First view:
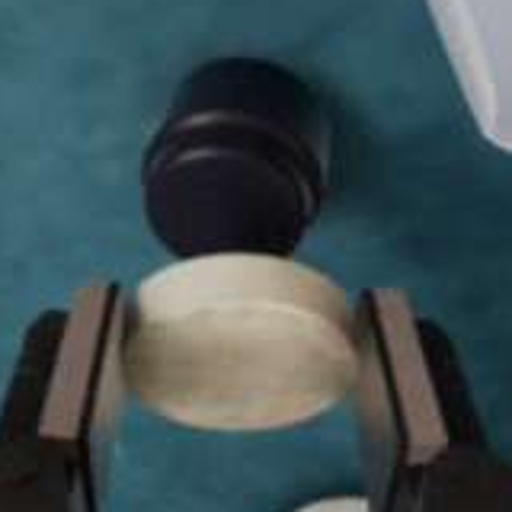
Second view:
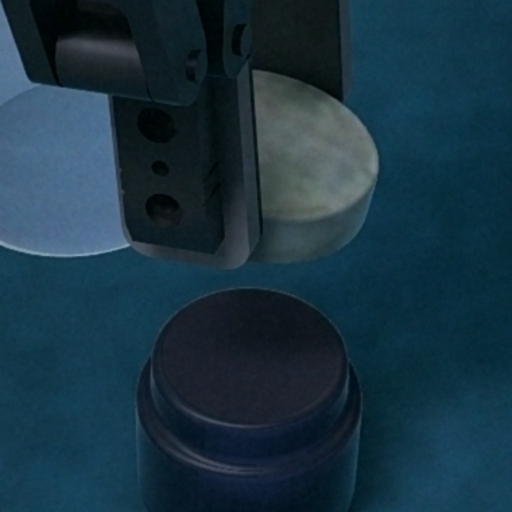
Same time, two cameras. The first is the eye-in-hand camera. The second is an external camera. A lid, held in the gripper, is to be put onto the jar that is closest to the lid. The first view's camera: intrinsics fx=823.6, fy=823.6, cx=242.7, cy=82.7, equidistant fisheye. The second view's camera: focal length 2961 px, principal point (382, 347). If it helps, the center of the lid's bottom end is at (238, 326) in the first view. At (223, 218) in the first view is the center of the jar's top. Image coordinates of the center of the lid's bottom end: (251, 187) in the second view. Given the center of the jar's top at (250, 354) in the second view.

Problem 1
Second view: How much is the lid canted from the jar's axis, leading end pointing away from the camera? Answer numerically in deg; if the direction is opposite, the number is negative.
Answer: -5.9
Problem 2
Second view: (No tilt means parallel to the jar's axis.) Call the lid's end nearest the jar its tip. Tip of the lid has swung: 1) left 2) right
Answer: 1
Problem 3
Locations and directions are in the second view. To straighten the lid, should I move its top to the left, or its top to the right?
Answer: Top to the left
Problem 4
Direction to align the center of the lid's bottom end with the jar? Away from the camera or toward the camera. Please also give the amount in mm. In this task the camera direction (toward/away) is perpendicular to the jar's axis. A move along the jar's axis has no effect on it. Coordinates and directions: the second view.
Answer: 8.5 mm toward
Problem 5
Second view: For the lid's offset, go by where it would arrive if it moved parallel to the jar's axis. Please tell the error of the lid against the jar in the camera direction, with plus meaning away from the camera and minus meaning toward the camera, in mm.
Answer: +8.5 mm
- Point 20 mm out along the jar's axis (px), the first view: (206, 284)
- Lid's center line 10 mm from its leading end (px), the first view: (238, 374)
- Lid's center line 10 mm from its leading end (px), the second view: (262, 141)
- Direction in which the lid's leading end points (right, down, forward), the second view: [-0.22, 0.73, 0.65]
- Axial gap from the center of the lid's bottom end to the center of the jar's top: 32.6 mm
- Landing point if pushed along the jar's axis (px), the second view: (247, 319)
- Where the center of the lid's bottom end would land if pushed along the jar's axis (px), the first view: (261, 209)
